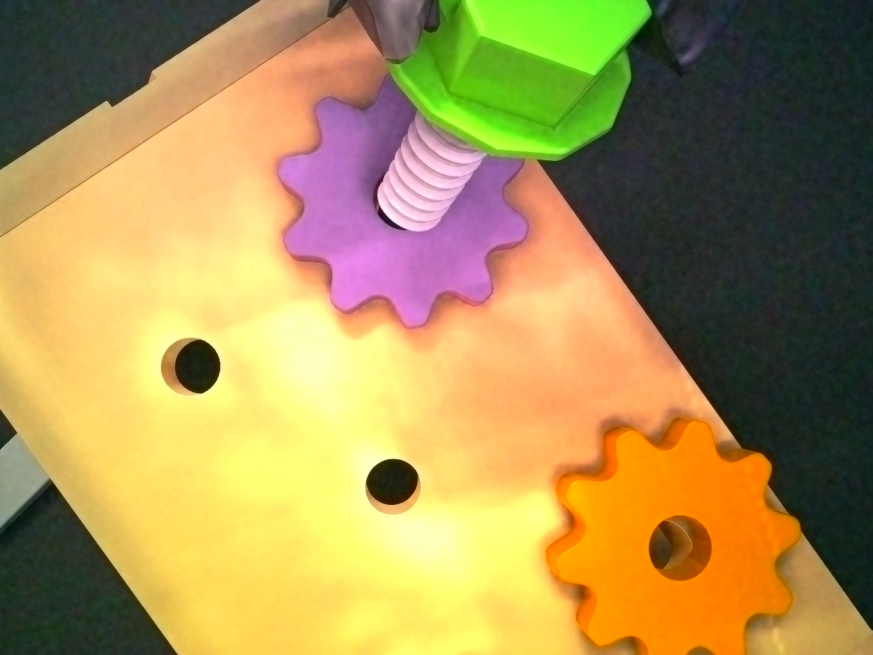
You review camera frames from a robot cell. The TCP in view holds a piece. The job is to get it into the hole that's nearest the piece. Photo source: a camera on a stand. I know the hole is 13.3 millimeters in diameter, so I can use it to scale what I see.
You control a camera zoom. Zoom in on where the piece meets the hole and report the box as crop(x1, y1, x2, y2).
crop(300, 60, 580, 340)
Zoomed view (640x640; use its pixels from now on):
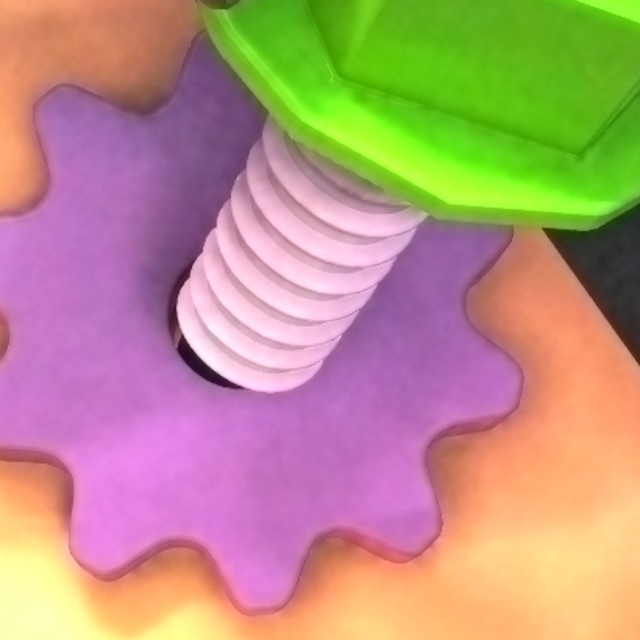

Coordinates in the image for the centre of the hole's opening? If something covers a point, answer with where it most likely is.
(241, 316)

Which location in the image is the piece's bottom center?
(238, 331)

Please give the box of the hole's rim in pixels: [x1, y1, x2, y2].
[168, 244, 314, 388]

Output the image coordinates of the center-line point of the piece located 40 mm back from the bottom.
(418, 26)

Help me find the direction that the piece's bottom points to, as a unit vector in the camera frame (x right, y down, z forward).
[-0.31, 0.31, 0.90]

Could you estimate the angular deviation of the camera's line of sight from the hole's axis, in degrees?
12 degrees

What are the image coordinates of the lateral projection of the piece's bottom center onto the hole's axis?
(251, 266)

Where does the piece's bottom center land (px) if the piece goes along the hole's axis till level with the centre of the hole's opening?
(230, 373)

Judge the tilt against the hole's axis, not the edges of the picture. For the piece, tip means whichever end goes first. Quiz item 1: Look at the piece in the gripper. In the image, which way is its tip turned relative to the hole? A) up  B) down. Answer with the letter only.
B

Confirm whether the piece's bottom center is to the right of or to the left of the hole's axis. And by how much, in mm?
Left, 1 mm

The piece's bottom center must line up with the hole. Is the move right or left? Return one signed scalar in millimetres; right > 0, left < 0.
1

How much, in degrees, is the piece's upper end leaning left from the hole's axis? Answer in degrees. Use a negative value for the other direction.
-13

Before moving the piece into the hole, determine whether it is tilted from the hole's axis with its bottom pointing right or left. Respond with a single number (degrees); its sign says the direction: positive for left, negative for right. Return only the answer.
13

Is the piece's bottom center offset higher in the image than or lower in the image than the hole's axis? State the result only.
Lower

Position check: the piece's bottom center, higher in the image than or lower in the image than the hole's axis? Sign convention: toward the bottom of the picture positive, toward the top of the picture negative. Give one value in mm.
5

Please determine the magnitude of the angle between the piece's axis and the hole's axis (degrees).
21 degrees
